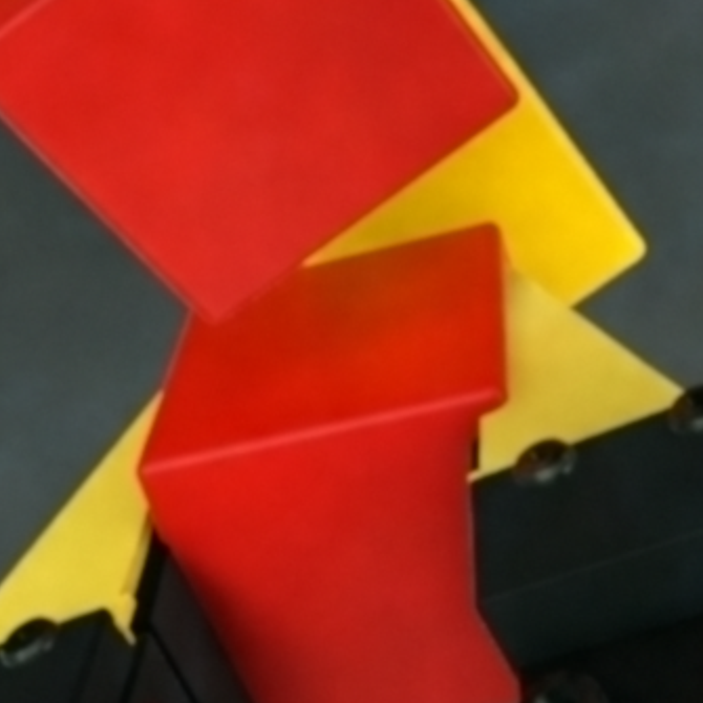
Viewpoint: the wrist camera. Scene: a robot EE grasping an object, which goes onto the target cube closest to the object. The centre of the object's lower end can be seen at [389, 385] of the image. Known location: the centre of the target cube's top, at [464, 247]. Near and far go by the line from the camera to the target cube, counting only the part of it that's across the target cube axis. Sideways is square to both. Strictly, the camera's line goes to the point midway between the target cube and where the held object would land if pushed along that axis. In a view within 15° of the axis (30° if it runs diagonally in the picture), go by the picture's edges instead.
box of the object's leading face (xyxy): [194, 213, 578, 540]
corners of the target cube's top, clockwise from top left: [261, 238], [511, 57], [652, 255], [422, 416]
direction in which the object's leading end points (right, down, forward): [0.08, -0.36, 0.93]
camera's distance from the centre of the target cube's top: 15.6 cm
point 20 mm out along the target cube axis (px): [527, 362]
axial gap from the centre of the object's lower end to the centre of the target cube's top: 11 mm
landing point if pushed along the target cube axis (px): [363, 321]
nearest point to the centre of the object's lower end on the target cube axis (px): [496, 306]

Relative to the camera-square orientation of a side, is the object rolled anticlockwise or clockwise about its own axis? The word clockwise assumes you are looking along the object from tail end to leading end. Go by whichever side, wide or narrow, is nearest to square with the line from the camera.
anticlockwise

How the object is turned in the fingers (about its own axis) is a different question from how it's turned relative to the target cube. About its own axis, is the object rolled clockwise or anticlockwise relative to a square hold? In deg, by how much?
clockwise, 8°

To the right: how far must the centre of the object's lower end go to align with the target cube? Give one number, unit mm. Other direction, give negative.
13

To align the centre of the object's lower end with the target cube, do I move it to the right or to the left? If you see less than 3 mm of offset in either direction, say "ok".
right

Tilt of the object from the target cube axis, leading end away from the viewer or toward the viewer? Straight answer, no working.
away

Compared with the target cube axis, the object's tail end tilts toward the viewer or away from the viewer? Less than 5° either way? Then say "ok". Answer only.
toward

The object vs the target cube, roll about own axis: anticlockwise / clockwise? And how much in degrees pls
clockwise, 17°

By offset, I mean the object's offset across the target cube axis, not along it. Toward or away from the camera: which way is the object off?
Away from the camera

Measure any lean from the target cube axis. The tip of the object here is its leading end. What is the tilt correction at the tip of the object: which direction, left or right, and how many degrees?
Left, 14°

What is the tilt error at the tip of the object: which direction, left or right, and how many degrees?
Right, 14°
